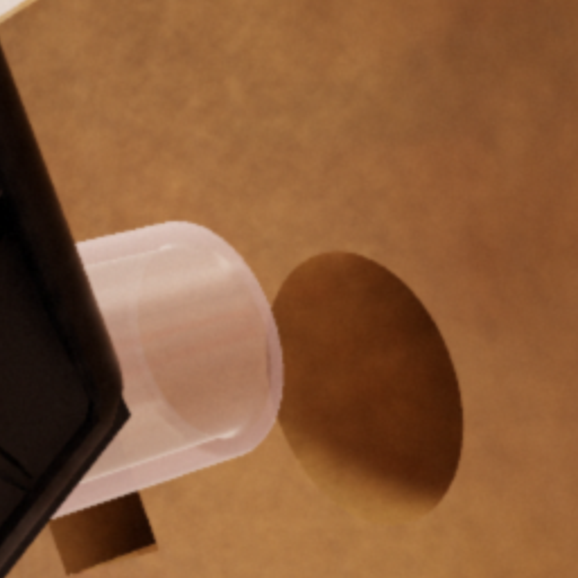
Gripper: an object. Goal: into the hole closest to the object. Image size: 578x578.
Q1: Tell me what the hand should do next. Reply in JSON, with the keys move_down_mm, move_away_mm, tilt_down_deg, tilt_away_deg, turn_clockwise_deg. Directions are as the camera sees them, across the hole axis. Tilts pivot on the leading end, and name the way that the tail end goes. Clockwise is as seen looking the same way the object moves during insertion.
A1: {"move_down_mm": 6.1, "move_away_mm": 2.3, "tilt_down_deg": 0, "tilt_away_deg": 0, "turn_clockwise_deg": 0}
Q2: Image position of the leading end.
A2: (202, 340)
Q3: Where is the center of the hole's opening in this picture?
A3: (360, 390)
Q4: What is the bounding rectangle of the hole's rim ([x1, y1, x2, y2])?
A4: [265, 251, 463, 525]
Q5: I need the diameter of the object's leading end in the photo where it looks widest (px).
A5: 243 px
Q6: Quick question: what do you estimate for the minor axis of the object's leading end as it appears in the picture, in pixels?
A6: 146 px
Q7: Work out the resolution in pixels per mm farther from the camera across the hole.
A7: 9.5
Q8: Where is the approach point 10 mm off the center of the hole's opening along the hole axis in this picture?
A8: (239, 430)
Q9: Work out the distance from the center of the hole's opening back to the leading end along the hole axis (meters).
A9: 0.0121 m
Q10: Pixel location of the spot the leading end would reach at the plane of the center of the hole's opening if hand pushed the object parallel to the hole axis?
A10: (354, 298)
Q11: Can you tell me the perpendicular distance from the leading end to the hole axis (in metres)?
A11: 0.0065 m
